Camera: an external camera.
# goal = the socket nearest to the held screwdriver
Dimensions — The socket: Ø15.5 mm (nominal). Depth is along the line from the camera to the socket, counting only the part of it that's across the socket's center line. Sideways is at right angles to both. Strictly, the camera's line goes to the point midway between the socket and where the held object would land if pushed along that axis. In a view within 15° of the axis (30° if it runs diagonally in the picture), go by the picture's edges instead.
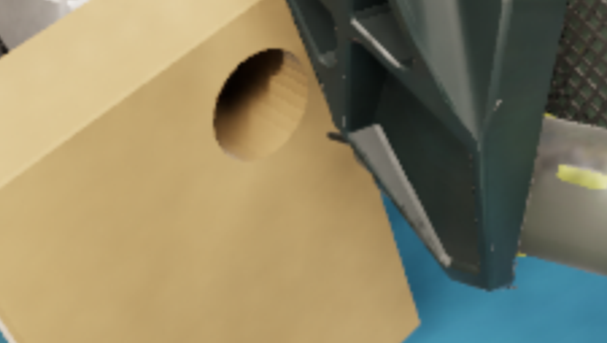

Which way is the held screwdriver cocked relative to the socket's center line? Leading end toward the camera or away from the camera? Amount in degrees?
9 deg away

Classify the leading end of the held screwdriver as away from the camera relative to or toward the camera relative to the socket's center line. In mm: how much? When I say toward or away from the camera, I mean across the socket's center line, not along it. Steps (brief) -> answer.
Leading end at (328, 134), socket at (262, 105)
Gap along the axis ≈ 10.4 mm
Pushed straight in, it lands at (275, 104)
Its miss has a component of 11.0 px away from the camera
Scale that way ≈ 5.39 px/mm
Offset = 11.0 / 5.39 = 2.0 mm
Final answer: 2.0 mm away

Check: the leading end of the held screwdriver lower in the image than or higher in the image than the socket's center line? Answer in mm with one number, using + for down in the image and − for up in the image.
-1.0

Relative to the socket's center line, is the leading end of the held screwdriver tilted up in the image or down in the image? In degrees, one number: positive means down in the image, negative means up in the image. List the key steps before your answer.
Leading end at (328, 134)
30 mm back along its center line: (530, 183)
If it were straight, that would be at (529, 250)
The difference has a component of 57.0 px up in the image
At about 10.2 px/mm, that's 57.0 / 10.2 = 5.6 mm
Its rear end leans asin(5.6 / 30) = 11° that way, so its leading end points down in the image
Final answer: 11

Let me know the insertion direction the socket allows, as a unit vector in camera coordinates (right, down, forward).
[-0.62, -0.27, 0.73]

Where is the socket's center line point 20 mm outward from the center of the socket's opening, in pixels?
(370, 168)

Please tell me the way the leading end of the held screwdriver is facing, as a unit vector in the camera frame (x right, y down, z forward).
[-0.61, -0.04, 0.79]

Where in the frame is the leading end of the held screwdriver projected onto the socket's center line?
(315, 136)
